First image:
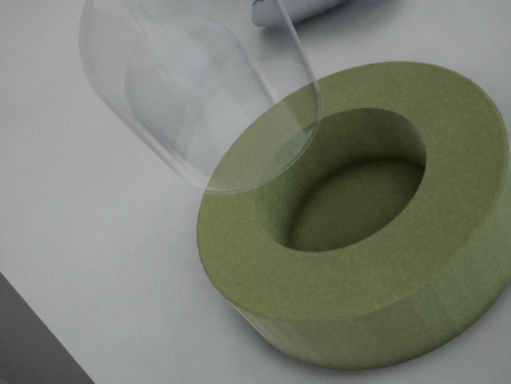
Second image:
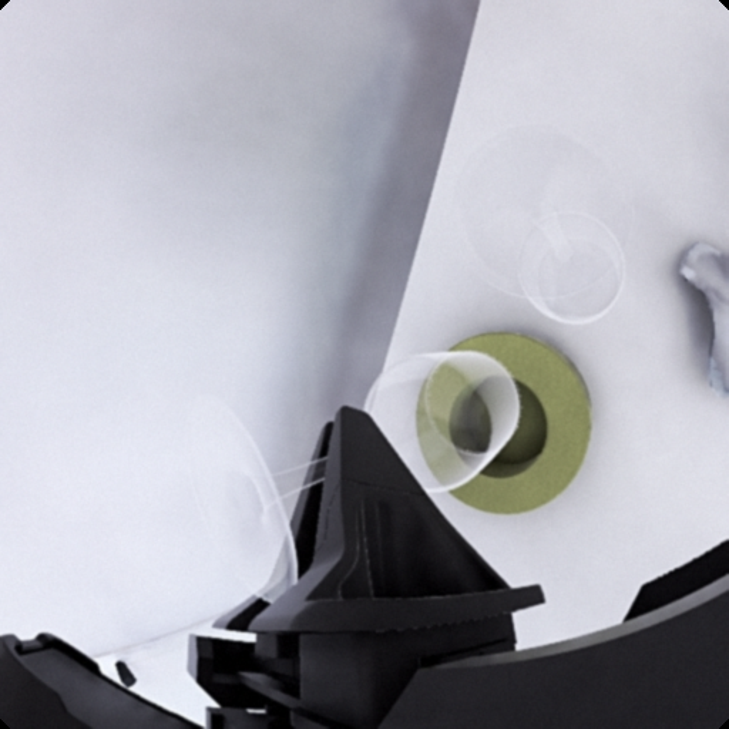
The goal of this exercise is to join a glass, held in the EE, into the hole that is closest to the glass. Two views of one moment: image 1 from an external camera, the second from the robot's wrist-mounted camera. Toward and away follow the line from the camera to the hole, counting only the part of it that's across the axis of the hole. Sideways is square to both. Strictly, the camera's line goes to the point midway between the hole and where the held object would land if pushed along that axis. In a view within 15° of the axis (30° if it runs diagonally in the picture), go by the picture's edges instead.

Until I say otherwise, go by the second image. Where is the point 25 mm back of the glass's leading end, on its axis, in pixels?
(447, 414)
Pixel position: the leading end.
(471, 403)
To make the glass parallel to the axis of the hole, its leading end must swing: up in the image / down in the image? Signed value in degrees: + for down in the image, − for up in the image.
2
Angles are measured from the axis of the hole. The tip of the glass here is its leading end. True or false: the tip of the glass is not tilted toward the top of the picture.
False
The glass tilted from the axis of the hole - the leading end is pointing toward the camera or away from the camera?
toward
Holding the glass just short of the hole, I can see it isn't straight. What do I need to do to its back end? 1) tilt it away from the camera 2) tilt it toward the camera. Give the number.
2
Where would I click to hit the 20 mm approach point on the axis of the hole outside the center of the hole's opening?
(484, 435)
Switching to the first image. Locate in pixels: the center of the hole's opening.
(335, 175)
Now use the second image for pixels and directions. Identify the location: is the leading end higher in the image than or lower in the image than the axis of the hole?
higher
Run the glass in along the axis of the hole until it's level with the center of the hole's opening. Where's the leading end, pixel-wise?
(490, 396)
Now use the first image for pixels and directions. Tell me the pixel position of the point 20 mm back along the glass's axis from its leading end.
(217, 85)
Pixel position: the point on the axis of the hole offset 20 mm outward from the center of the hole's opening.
(312, 136)
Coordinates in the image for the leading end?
(246, 126)
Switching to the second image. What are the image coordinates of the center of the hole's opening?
(495, 428)
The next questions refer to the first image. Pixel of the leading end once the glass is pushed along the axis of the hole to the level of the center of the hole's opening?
(285, 183)
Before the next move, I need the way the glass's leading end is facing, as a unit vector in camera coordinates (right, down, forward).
[0.43, 0.55, 0.72]
